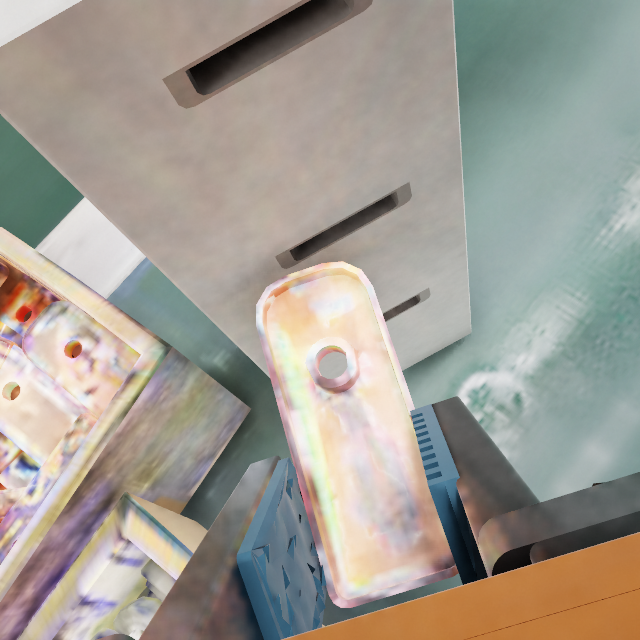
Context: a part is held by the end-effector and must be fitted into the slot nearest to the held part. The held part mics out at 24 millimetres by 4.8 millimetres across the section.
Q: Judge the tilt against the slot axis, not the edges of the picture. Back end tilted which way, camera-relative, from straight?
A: Away from the camera.
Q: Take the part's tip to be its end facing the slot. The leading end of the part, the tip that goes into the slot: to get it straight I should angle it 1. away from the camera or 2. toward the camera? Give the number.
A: 1
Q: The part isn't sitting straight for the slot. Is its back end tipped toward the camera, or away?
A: Away
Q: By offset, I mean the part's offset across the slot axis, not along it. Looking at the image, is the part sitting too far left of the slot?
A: Yes
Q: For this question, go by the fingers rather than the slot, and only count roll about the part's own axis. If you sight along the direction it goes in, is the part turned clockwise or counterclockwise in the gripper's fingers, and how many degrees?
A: Clockwise, 3 degrees
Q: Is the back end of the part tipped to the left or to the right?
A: left
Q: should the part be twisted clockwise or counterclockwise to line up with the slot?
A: counterclockwise
